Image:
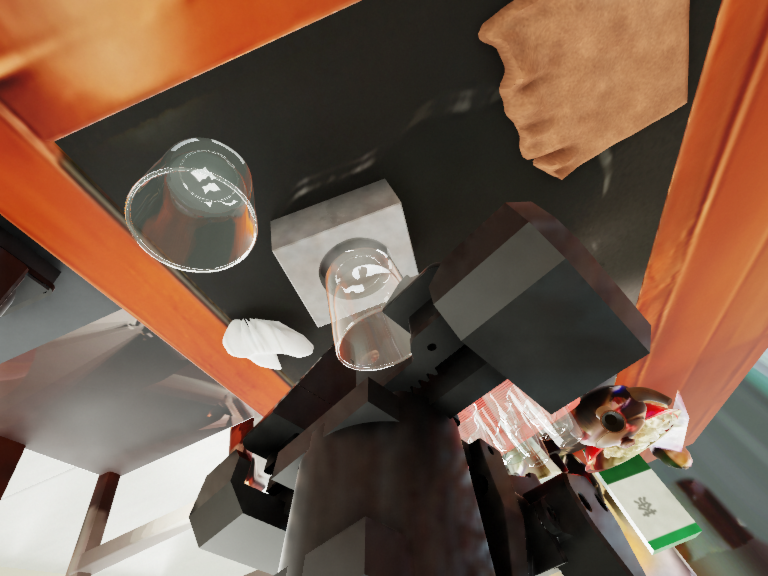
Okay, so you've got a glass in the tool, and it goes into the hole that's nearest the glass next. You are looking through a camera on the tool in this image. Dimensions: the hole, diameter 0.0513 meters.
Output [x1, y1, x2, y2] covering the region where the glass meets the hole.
[260, 190, 460, 390]
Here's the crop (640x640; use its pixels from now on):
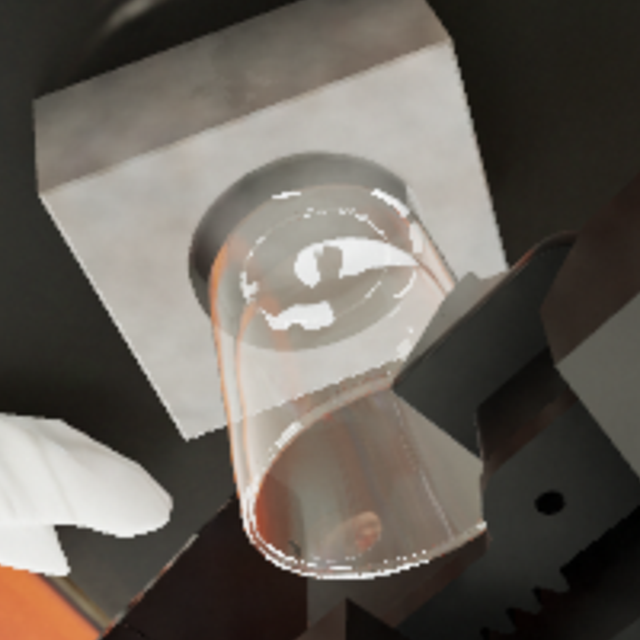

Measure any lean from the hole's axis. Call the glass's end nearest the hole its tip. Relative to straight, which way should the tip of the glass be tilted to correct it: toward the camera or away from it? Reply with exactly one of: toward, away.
away

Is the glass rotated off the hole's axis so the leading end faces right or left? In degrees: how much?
1° left

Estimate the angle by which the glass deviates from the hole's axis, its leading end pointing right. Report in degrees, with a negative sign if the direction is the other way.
-1

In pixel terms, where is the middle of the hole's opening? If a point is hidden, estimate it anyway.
x=309, y=257

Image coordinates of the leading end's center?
x=315, y=267

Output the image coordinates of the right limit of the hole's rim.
x=424, y=217

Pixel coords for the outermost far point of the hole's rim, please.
x=339, y=342

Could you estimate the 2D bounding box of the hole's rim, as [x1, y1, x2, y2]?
[188, 151, 426, 351]

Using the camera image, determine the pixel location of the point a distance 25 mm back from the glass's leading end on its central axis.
x=348, y=350

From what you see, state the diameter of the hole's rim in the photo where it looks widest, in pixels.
242

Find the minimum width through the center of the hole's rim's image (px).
192

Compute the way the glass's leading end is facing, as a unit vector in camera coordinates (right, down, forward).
[-0.31, -0.67, 0.67]

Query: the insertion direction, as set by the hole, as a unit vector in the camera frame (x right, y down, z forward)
[-0.27, -0.62, 0.74]

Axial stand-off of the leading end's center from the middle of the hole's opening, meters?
0.0042 m

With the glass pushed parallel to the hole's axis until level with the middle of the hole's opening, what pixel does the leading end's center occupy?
x=311, y=255

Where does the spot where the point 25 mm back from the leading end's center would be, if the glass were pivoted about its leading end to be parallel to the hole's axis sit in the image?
x=342, y=344
